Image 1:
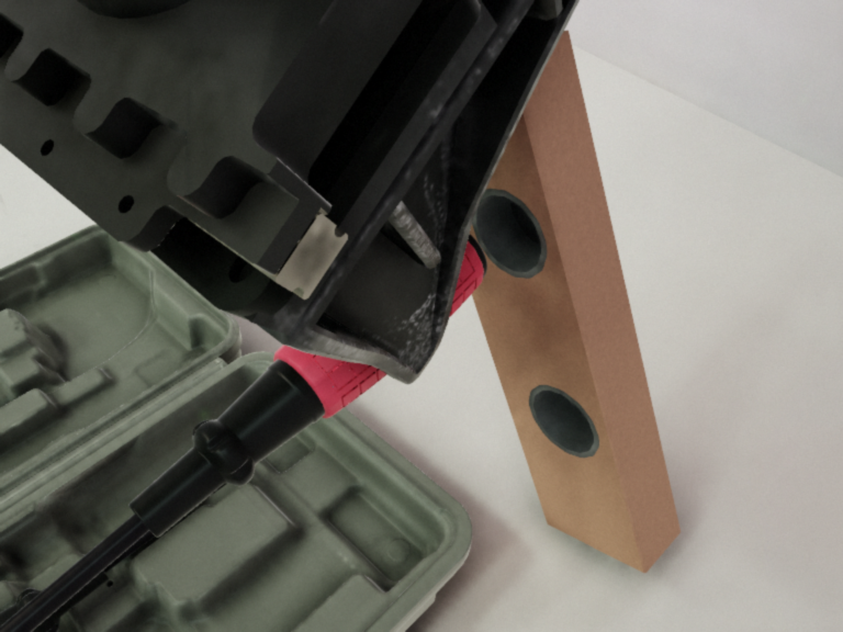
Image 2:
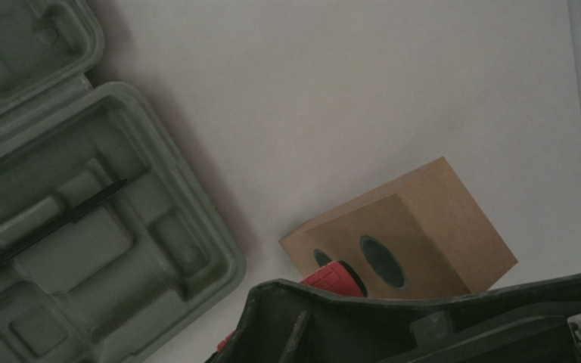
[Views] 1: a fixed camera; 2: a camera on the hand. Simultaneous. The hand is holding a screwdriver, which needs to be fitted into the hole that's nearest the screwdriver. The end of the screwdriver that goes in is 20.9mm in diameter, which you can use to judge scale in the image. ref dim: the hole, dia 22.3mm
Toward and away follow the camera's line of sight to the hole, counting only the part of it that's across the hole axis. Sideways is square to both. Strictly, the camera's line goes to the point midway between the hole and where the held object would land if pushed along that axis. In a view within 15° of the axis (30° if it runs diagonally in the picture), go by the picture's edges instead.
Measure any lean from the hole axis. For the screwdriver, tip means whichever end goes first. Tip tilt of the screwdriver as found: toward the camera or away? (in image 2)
As found, the tip is tilted 6.8° toward the camera.
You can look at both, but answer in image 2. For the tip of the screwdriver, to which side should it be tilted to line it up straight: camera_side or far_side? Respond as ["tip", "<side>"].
["tip", "far_side"]
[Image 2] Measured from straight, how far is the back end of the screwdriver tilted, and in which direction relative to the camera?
6.8°, away from the camera
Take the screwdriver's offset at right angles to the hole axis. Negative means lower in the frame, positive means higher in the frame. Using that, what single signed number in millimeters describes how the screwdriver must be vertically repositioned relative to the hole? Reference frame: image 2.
-2.5 mm
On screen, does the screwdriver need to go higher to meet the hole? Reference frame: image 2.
No
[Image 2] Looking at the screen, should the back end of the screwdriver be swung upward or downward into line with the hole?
downward
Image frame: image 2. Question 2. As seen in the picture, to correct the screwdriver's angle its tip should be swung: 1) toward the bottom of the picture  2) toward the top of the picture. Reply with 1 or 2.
2
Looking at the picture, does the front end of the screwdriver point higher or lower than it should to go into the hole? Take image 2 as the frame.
lower
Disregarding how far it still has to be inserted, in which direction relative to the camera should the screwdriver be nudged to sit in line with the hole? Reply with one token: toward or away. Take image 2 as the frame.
away
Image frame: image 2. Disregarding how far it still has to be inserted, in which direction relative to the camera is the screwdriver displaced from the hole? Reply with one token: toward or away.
toward
